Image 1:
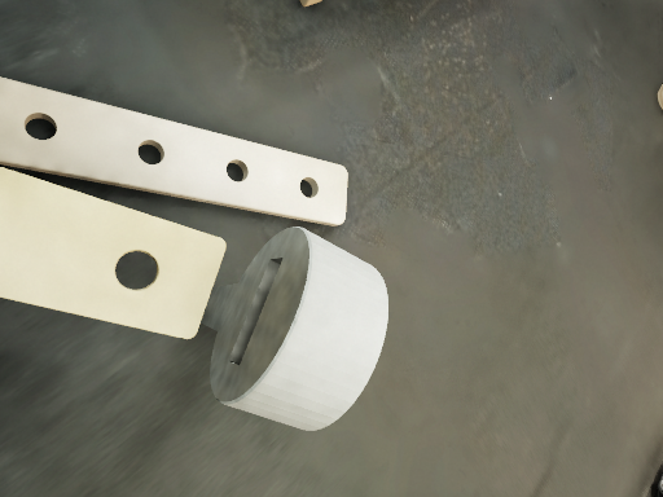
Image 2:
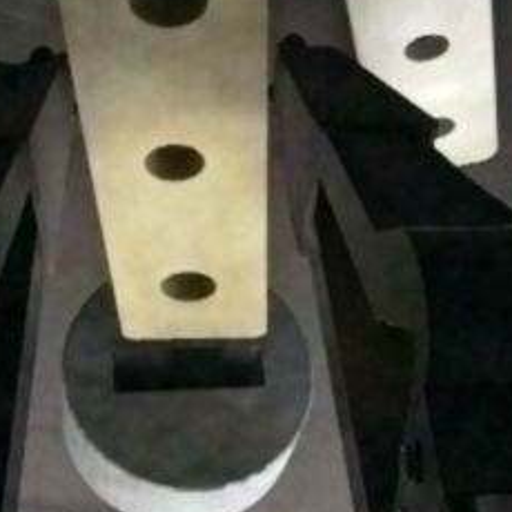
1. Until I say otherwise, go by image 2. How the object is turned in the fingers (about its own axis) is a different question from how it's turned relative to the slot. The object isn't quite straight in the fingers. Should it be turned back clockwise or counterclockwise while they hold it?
It should be turned back counterclockwise, 1.8 degrees.

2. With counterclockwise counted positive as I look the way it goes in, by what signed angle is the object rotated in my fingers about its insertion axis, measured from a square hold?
-1.8°

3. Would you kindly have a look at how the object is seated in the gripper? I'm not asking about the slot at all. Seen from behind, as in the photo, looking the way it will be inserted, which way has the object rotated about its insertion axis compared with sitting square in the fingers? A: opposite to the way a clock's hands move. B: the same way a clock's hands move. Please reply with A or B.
B

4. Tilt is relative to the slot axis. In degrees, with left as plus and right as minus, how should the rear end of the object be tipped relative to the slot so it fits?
-8.5°

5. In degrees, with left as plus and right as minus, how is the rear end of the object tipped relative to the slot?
+8.5°

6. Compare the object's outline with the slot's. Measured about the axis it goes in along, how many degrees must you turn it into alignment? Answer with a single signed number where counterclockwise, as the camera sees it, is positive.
+4.3 degrees

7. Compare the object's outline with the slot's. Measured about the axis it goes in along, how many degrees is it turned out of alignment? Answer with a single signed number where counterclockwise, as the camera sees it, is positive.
-4.3 degrees

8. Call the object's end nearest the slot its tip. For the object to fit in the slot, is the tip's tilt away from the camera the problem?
No

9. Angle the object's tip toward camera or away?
away

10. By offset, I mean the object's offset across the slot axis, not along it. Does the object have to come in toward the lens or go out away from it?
in

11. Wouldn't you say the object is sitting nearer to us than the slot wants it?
No

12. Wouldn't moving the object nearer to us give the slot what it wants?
Yes
